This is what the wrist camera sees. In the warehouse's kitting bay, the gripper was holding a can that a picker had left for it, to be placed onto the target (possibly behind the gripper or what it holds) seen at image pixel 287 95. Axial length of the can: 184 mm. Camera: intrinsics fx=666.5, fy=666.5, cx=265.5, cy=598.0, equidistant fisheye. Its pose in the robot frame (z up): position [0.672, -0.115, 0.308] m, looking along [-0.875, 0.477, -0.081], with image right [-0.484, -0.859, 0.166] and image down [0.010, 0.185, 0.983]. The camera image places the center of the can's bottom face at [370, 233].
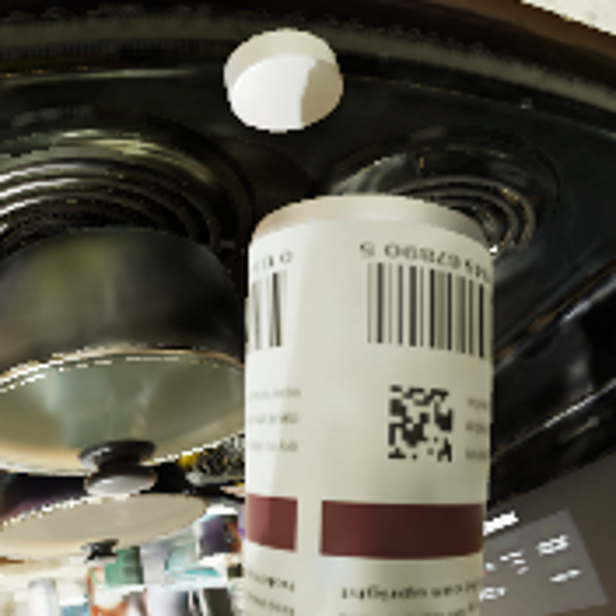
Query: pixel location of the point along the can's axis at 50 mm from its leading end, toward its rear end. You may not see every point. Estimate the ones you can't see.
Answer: [367, 453]

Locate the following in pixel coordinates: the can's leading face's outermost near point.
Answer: [353, 192]

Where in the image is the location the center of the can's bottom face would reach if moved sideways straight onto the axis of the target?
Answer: [319, 204]

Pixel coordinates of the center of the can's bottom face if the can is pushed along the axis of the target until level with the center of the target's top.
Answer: [336, 126]

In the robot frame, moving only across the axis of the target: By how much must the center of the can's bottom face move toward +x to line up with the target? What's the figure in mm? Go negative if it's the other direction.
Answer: +16.9

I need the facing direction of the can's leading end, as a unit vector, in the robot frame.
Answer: [0.18, -0.30, -0.94]

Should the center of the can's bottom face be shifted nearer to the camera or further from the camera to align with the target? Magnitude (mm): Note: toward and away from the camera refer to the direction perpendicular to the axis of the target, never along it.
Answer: Nearer, 15.2 mm

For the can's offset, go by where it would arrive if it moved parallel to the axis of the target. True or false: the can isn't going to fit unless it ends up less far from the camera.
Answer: True

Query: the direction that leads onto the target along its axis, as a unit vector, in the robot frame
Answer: [0.00, 0.00, -1.00]

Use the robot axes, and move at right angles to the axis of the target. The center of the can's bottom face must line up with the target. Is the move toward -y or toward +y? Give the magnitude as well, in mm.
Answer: +y, 4.7 mm

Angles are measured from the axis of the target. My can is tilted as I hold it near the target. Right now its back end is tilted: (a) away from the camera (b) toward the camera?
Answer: a

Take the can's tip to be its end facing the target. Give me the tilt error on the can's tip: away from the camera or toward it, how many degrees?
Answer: Toward the camera, 15°

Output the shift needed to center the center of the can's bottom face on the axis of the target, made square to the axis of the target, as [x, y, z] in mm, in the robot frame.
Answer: [16.9, 4.7, 0.0]

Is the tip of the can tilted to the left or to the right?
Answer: The tip is tilted to the right.

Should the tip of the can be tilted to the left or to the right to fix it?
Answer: The tip should be tilted to the left.

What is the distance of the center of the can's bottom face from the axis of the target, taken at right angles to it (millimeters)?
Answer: 17.6 mm
